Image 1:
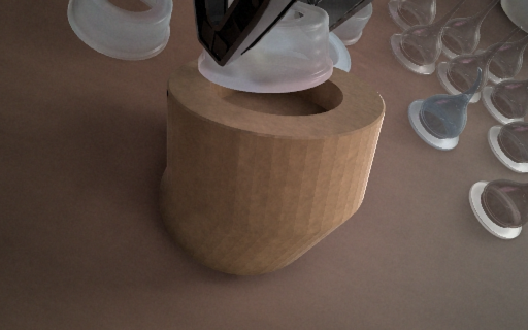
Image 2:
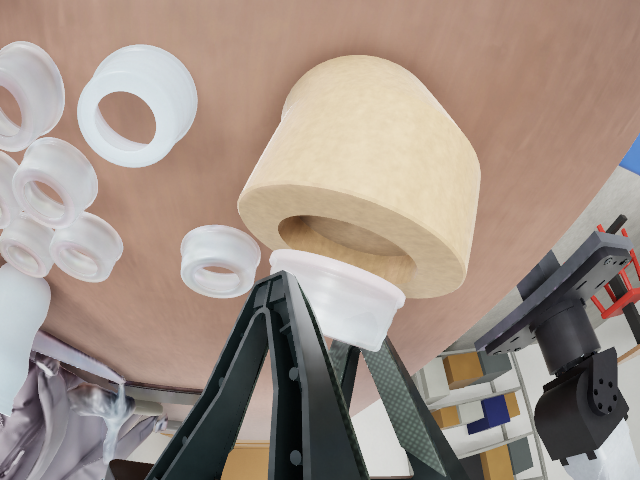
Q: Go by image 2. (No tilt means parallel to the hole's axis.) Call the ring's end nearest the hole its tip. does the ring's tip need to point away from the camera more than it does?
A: yes
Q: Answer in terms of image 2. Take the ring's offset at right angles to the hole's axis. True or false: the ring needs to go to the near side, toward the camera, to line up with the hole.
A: True
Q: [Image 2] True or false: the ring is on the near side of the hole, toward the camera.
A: False
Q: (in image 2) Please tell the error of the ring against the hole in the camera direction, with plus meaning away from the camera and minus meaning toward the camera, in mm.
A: +4.6 mm
